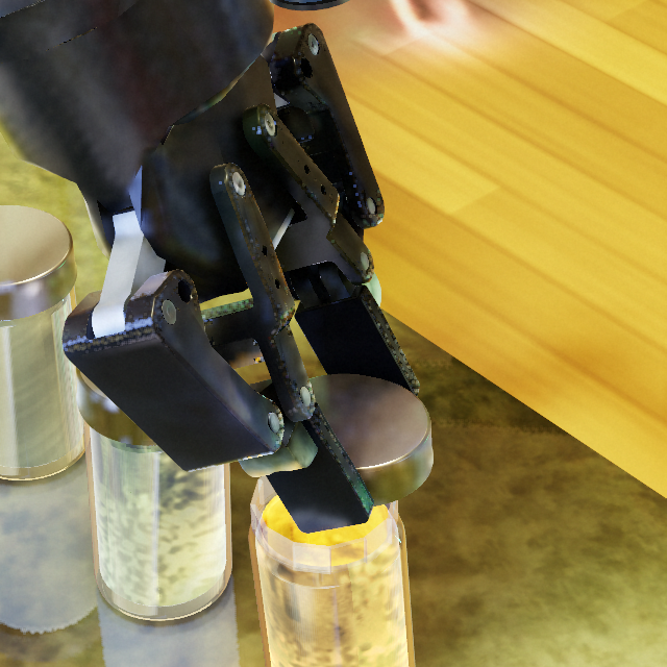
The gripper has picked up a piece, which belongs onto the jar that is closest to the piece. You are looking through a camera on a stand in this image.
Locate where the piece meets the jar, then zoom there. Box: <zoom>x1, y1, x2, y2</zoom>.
<zoom>220, 330, 510, 620</zoom>
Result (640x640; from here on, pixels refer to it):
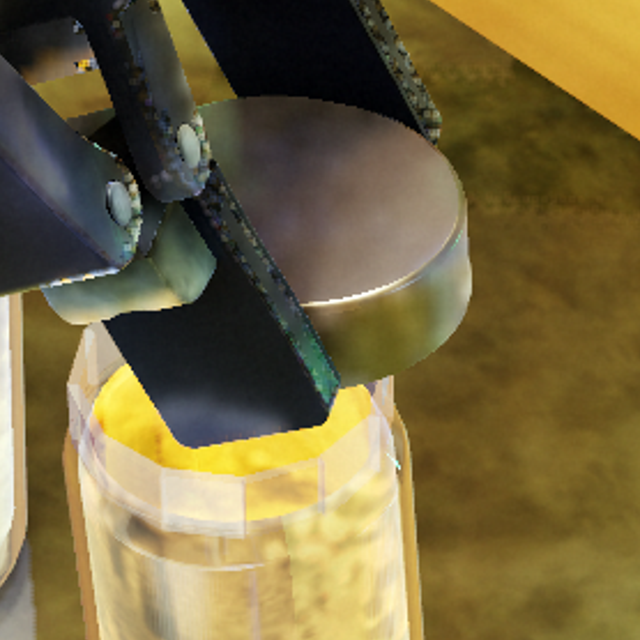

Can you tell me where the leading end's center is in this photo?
(286, 279)

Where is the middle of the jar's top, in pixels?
(230, 371)

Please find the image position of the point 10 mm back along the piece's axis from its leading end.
(287, 215)

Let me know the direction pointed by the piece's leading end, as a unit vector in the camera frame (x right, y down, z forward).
[-0.01, 0.82, 0.57]

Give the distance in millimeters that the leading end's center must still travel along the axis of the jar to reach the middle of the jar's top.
3.2 mm

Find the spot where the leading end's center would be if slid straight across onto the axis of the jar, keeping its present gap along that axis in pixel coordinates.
(229, 351)

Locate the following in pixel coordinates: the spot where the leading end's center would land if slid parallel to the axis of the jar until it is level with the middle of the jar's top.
(286, 298)

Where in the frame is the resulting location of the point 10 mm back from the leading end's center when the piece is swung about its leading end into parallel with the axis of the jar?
(286, 218)

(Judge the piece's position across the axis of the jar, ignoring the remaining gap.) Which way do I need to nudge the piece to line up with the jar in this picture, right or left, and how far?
Left, 7.1 mm

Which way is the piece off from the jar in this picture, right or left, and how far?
Right, 7.1 mm

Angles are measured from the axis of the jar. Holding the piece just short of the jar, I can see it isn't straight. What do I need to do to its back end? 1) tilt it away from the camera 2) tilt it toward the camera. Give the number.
2

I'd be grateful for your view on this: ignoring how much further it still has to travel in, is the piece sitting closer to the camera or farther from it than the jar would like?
farther

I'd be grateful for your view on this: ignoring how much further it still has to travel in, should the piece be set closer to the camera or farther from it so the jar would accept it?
closer

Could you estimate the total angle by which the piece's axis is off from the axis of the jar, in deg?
3
